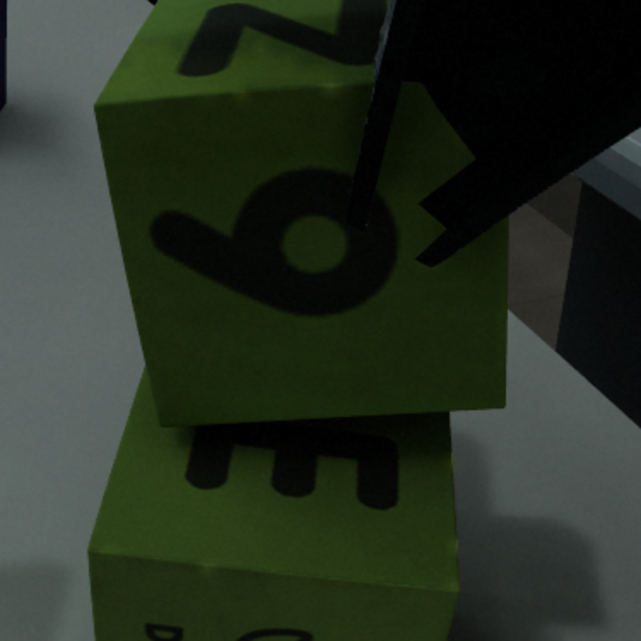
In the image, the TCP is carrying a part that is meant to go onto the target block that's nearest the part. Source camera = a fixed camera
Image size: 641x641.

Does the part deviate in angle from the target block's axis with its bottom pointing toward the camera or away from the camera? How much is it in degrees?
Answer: 1° away

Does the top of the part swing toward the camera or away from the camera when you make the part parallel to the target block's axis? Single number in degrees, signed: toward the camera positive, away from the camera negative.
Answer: -1

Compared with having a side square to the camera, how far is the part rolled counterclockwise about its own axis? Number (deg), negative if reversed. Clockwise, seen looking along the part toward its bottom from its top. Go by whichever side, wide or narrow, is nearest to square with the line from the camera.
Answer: -4

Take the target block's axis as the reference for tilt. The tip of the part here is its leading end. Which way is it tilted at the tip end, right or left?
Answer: right

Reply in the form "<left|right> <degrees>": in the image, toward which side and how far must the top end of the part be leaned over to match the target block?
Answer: right 11

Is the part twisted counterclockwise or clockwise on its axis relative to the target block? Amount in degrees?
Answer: 2° counterclockwise

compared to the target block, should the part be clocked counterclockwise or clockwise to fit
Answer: clockwise

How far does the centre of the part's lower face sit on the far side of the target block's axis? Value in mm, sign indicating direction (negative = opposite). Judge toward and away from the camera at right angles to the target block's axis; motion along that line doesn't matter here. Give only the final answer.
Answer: 22.5

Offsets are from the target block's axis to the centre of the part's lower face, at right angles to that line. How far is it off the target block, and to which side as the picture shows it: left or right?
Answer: 4.7 mm to the right

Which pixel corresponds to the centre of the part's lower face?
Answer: (334,322)

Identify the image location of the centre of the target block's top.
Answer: (287,450)

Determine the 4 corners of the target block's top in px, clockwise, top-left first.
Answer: (153,337), (450,374), (460,592), (82,548)

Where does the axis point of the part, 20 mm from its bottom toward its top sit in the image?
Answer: (324,210)

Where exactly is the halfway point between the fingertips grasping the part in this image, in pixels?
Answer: (391,177)

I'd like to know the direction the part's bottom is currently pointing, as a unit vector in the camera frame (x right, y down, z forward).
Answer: [0.01, 0.77, 0.64]

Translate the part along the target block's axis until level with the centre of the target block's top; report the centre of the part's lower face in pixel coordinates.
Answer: (328,366)
